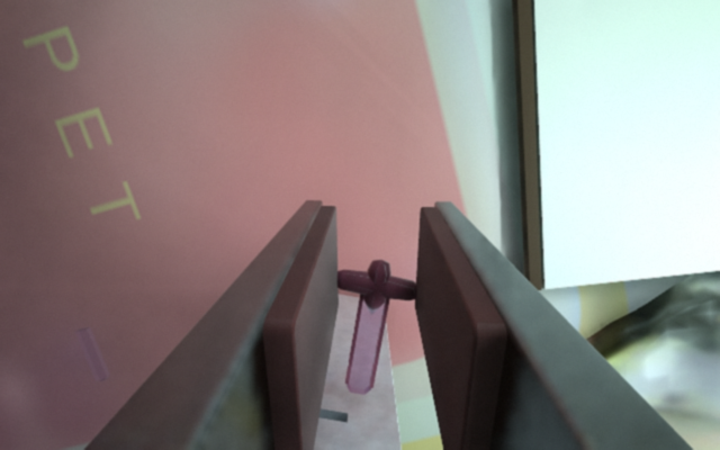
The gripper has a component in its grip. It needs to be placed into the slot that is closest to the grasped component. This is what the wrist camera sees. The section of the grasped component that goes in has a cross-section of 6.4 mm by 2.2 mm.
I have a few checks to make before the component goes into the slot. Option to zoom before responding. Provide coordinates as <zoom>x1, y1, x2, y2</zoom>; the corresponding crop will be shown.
<zoom>230, 220, 460, 450</zoom>
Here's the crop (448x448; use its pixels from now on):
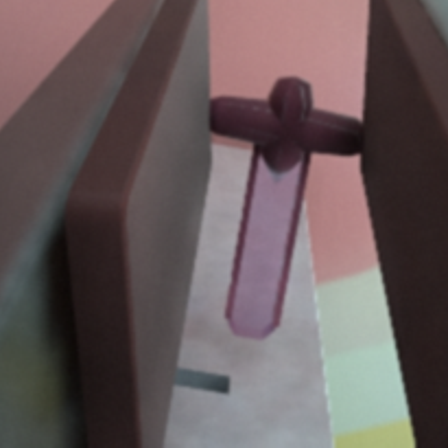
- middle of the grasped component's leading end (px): (249, 332)
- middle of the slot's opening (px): (198, 379)
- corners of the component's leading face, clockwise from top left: (226, 323), (272, 331), (272, 341), (225, 334)
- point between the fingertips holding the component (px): (286, 73)
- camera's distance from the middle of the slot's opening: 9.0 cm
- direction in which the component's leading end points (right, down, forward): [-0.16, 0.97, 0.16]
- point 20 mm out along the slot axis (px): (228, 216)
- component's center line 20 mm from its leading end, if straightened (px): (279, 172)
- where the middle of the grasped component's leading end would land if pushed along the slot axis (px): (242, 366)
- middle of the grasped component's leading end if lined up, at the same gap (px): (205, 344)
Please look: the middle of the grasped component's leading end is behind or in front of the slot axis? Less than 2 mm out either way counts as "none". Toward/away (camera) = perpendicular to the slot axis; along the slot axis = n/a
behind
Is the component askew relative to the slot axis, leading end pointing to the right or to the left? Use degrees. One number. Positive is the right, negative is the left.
1
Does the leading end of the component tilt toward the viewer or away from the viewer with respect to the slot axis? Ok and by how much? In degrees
0°
